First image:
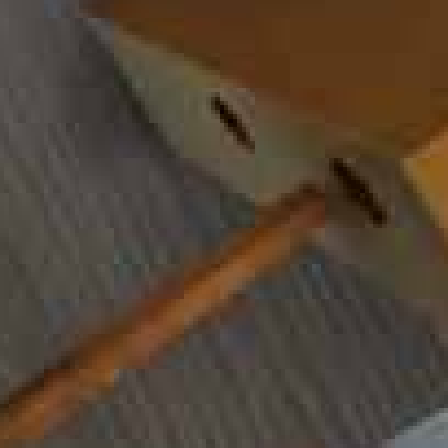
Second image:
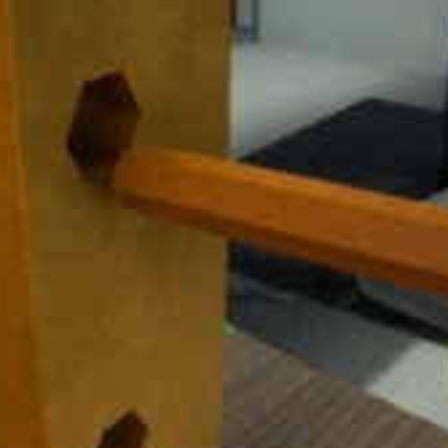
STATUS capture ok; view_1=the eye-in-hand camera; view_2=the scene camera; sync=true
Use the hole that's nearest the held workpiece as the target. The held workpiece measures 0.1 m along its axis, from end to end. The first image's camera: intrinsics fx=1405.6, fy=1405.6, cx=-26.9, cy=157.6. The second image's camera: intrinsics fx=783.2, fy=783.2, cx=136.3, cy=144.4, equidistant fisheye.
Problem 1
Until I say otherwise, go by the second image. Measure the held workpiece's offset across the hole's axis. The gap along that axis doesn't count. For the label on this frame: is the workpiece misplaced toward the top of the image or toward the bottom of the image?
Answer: Bottom
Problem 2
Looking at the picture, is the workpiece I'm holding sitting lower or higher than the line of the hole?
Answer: lower
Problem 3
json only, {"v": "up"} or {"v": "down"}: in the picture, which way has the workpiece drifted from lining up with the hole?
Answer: {"v": "down"}
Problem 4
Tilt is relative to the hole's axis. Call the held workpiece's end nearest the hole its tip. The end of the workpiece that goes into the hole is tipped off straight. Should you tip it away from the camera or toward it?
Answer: toward
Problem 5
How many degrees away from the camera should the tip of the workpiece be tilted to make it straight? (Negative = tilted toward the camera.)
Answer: -3°
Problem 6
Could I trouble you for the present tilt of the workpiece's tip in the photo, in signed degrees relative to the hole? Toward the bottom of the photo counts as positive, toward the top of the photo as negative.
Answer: +2°
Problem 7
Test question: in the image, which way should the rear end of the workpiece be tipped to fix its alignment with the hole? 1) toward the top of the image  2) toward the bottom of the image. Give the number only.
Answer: 2
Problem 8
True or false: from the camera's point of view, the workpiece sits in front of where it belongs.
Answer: False
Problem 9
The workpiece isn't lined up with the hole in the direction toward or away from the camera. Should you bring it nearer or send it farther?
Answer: Nearer
